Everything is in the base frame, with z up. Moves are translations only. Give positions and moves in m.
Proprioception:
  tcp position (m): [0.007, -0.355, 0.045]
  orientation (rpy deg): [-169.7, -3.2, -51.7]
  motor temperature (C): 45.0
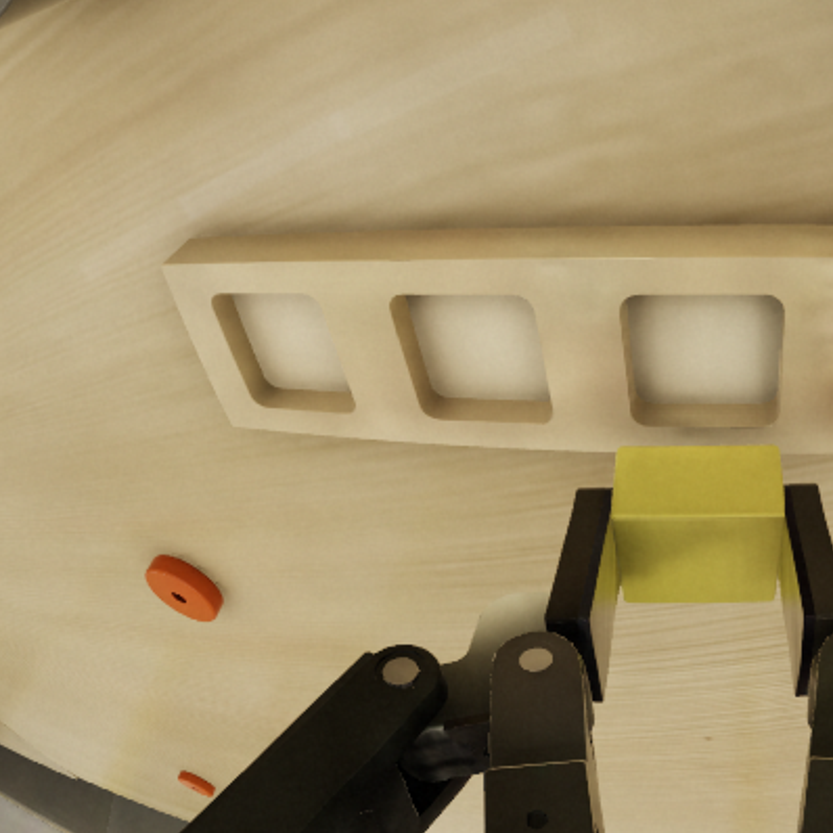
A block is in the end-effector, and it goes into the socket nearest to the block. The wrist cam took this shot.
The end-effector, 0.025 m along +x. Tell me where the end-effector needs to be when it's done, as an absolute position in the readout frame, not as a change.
[0.032, -0.355, 0.045]
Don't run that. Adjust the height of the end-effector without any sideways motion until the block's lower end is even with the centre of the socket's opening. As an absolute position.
[0.007, -0.355, 0.022]
